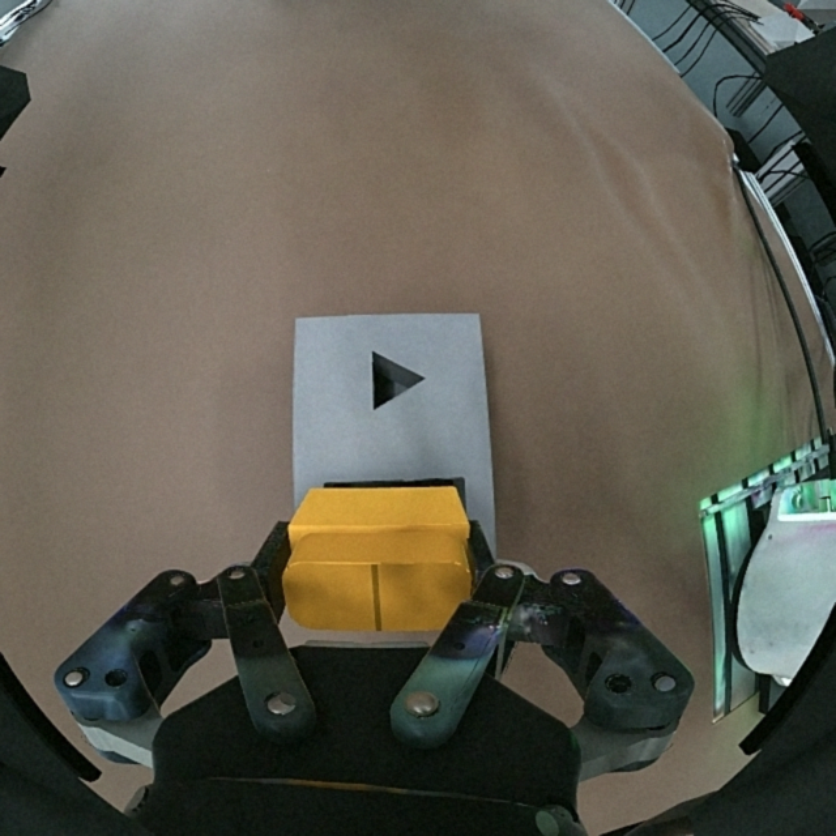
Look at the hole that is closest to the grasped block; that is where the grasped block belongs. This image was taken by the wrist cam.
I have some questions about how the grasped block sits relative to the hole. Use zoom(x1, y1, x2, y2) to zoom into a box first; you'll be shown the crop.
zoom(220, 410, 490, 680)
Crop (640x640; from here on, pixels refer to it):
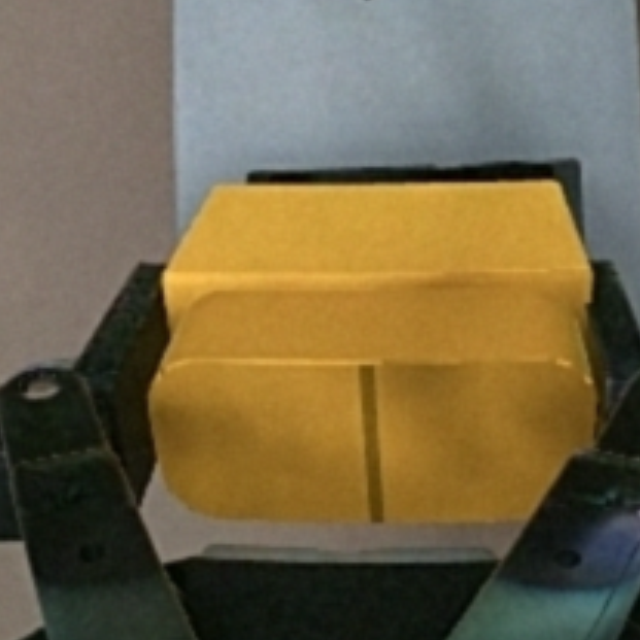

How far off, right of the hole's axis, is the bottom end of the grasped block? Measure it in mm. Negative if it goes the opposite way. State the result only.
-5.5

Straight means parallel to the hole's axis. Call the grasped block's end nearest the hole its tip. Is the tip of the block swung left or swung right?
It's swung right.

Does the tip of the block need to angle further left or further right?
Further left

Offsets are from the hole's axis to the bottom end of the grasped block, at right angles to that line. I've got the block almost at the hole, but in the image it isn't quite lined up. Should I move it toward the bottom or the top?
top

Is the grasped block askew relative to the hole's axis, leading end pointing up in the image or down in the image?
up

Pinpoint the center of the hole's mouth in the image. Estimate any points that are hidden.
(417, 253)

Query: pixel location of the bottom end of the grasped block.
(388, 264)

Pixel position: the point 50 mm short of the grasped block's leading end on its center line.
(374, 419)

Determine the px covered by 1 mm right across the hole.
5.2

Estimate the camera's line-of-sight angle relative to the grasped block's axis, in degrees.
25.7°

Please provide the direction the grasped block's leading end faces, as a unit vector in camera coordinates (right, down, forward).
[-0.04, -0.20, 0.98]

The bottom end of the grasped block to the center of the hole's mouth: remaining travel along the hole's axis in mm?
Can't tell exactly when looking along the axis: about 3 to 23 mm. A side view would settle it.

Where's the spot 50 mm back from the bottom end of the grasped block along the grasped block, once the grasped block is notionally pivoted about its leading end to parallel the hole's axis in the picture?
(385, 291)

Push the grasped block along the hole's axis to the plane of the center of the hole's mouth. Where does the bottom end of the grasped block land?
(388, 260)
